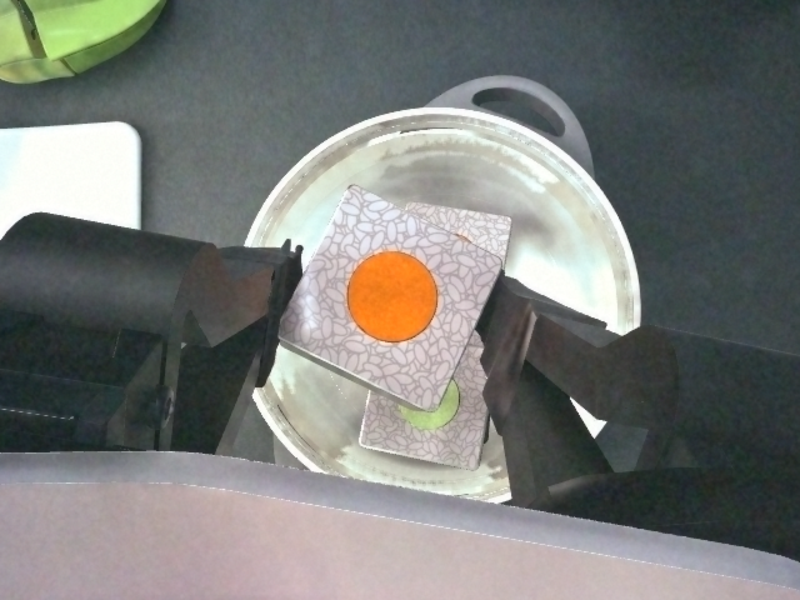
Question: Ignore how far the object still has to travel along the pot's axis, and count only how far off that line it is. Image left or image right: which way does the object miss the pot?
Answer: Image left

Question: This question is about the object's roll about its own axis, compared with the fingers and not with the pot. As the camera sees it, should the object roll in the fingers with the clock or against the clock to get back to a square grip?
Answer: against the clock

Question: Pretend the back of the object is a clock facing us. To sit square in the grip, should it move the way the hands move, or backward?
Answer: It should move backward, 15.4°.

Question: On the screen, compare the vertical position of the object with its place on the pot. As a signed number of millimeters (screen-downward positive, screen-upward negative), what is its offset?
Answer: +4.4 mm

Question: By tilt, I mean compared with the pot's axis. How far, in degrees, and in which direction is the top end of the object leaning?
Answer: 13.0° to the right

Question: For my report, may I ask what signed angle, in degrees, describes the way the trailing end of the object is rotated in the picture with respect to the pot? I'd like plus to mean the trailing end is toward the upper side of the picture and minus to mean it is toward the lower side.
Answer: +1.8°
